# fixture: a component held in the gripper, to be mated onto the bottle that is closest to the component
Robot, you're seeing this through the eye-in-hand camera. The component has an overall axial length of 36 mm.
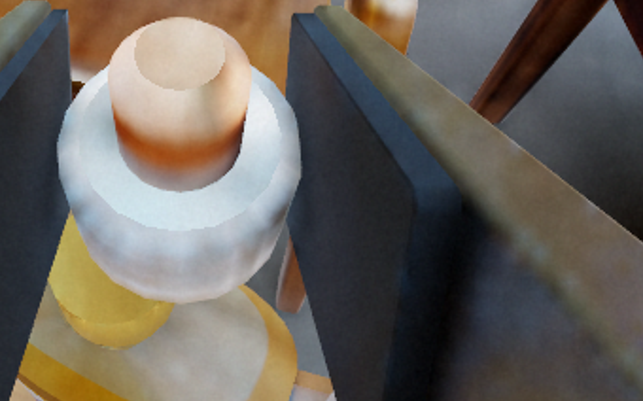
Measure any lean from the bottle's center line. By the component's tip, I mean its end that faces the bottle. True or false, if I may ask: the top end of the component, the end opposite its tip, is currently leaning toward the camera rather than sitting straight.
True
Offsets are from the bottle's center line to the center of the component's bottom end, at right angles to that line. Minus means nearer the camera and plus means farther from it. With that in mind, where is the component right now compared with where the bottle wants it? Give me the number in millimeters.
-5 mm
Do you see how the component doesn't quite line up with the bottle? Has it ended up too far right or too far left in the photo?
It's ended up too far right.
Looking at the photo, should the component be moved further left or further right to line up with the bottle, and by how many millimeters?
Further left, 13 mm
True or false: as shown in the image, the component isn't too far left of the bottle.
True
